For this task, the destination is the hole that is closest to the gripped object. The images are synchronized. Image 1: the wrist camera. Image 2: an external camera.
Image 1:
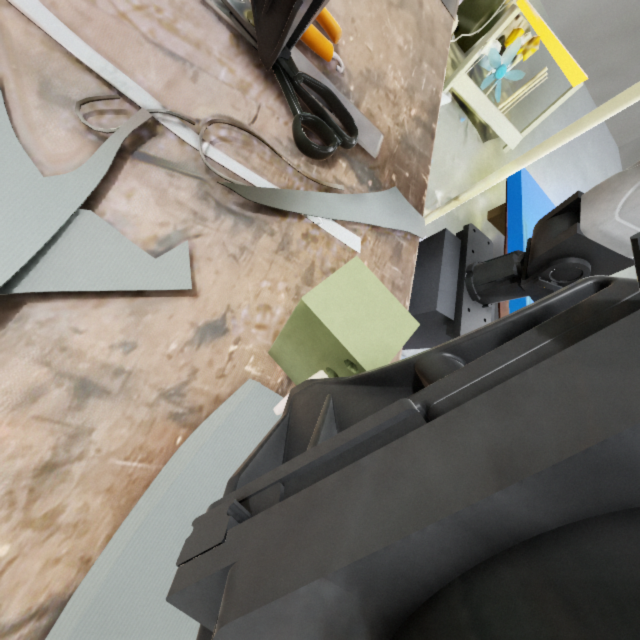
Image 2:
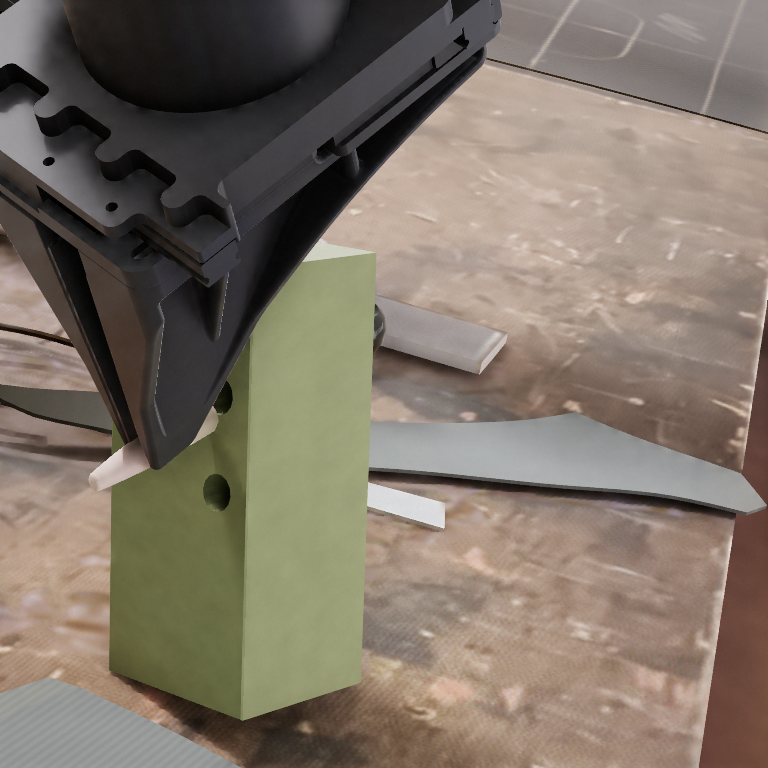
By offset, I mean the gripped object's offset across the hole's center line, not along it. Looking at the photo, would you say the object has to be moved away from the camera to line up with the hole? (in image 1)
No
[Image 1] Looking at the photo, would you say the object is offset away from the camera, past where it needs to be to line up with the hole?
Yes
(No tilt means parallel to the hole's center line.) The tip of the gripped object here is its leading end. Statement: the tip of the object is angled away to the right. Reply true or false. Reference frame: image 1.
true
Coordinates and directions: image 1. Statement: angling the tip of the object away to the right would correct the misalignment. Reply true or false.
false
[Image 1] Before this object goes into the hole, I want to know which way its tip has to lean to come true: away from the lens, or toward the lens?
Away from the lens
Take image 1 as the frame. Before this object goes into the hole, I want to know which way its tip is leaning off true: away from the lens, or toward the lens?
Toward the lens
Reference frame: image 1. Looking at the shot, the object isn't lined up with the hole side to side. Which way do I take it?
Right
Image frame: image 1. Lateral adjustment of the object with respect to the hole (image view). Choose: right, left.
Right
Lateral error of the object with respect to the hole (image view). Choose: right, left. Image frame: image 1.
Left
